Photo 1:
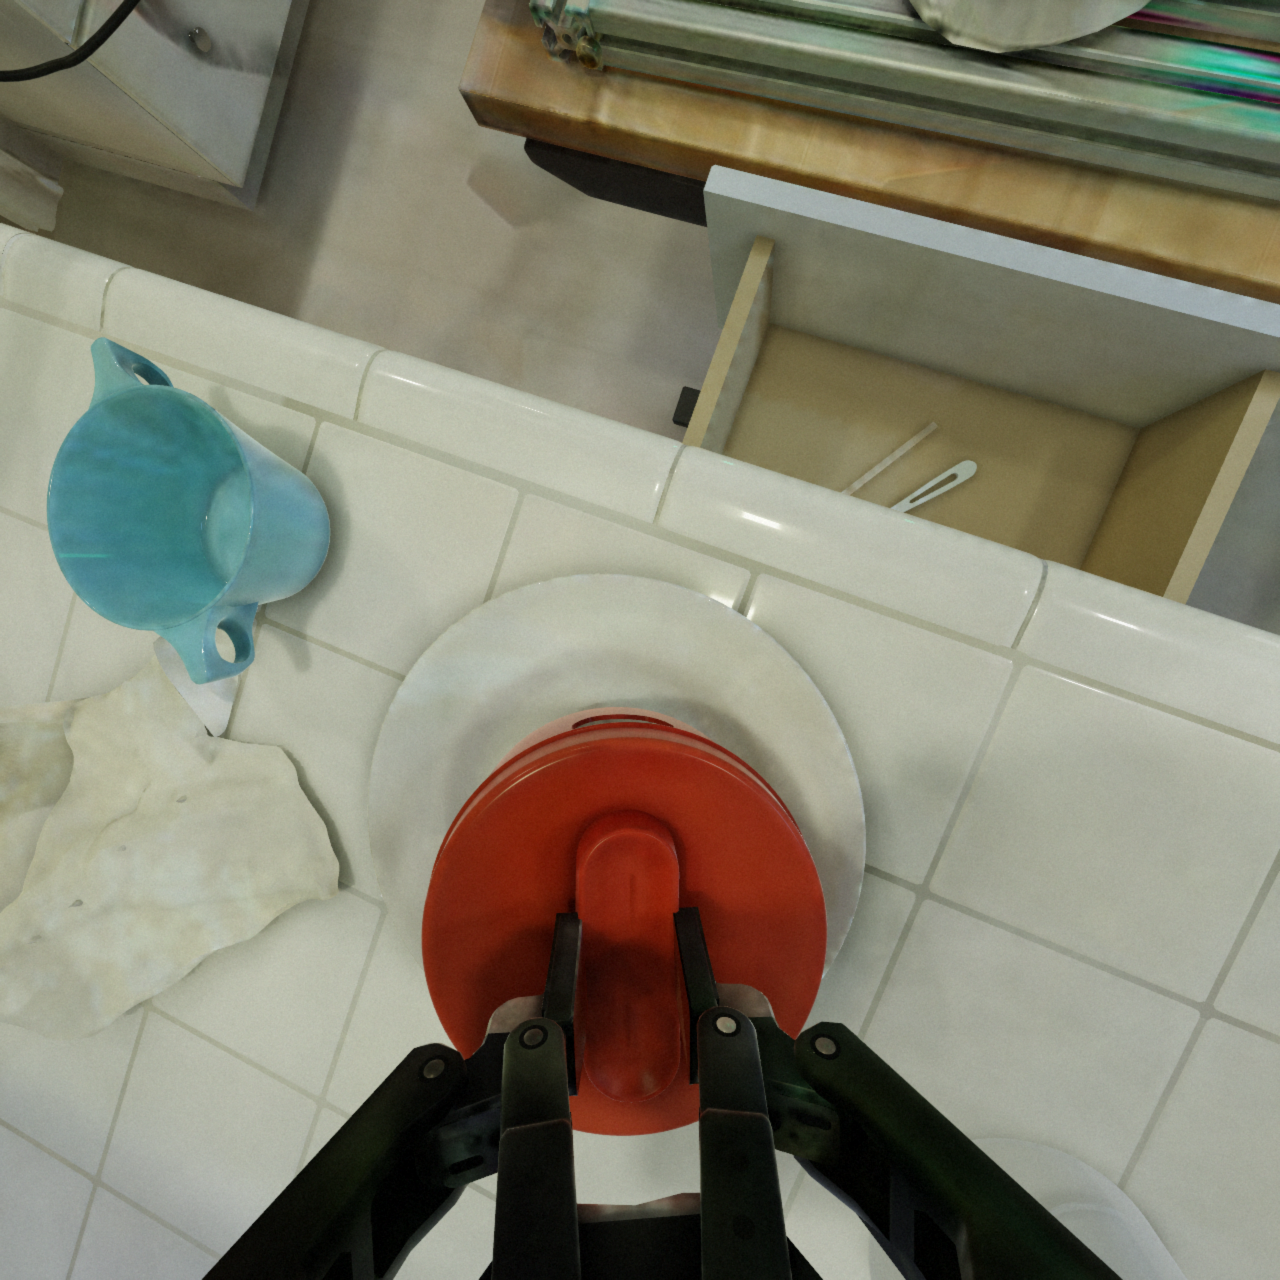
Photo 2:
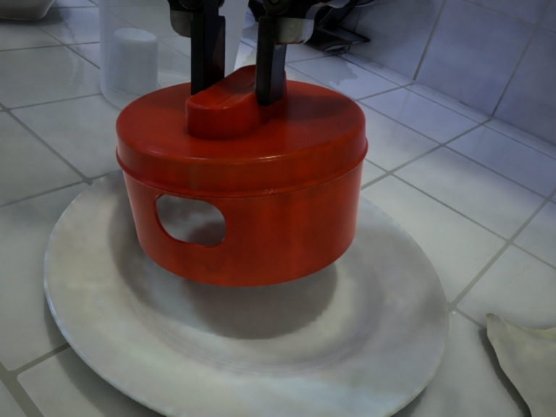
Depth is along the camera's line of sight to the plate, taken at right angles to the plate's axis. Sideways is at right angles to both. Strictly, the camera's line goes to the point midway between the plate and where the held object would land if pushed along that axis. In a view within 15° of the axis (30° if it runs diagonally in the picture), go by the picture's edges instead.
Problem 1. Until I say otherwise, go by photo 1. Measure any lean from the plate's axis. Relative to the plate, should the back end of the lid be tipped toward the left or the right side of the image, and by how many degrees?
Toward the left side, 12.3 degrees
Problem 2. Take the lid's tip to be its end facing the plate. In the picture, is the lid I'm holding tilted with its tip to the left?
Yes
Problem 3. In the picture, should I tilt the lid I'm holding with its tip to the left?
No
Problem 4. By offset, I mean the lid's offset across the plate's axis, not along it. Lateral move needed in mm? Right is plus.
-11.9 mm
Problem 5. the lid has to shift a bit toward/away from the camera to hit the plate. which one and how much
toward, 0.9 mm
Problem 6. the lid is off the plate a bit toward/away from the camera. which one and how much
away, 0.9 mm
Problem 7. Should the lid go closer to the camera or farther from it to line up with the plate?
Closer
